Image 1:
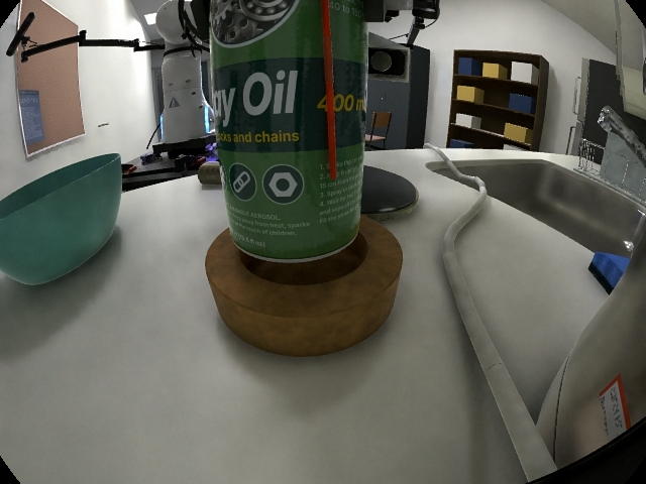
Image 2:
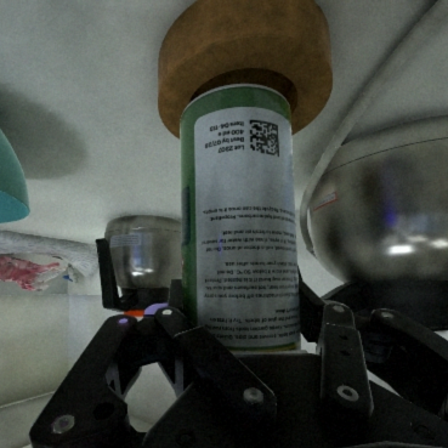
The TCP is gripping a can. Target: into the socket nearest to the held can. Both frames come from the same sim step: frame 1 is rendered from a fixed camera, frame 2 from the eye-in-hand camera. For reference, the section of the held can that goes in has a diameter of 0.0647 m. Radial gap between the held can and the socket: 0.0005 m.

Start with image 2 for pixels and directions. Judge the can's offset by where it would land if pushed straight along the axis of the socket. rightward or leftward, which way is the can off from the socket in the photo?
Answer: leftward

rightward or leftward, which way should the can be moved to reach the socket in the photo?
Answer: rightward

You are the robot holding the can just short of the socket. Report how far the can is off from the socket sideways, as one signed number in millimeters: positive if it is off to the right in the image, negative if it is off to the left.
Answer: -4.4 mm

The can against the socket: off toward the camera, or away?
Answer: toward the camera

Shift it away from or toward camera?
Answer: Away

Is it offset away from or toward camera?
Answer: Toward
